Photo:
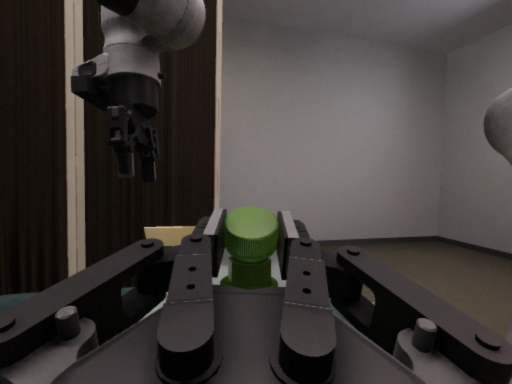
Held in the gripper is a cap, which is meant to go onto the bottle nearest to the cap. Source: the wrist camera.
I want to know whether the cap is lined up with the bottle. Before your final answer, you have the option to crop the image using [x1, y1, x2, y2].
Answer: [200, 190, 300, 290]
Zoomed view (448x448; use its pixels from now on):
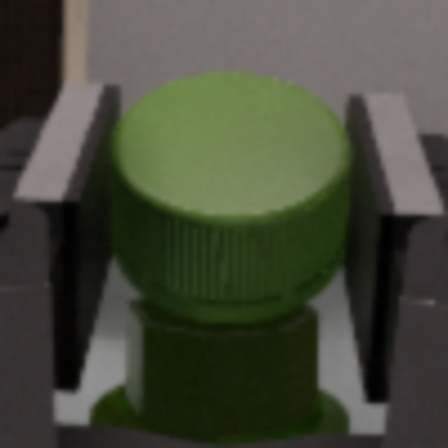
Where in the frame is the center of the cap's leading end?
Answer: (228, 234)
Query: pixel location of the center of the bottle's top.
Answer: (222, 307)
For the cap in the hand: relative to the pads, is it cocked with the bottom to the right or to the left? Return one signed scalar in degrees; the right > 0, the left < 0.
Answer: 0
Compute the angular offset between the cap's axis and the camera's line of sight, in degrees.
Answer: 46°
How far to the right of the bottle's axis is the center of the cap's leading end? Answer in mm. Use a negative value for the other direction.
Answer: +1
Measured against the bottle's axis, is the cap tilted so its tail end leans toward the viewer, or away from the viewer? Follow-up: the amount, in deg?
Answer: Toward, 31°
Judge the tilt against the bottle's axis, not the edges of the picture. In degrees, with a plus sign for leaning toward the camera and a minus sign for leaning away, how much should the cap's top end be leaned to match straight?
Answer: -31°
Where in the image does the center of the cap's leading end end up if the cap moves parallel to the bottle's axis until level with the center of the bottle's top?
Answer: (227, 307)
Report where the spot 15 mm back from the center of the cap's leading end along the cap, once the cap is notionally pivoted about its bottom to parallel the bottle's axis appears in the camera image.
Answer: (231, 118)
